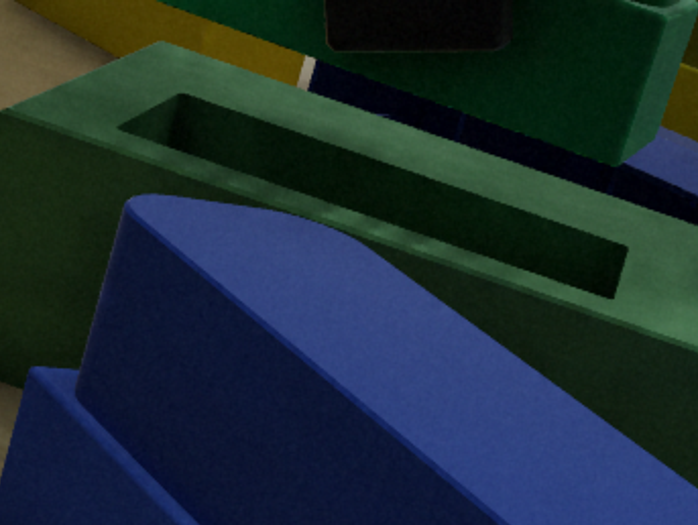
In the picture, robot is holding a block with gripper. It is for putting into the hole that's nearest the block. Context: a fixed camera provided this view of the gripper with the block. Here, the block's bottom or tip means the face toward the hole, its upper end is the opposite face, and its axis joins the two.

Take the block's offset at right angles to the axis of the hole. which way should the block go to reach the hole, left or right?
right
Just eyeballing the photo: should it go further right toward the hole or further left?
It should go further right.
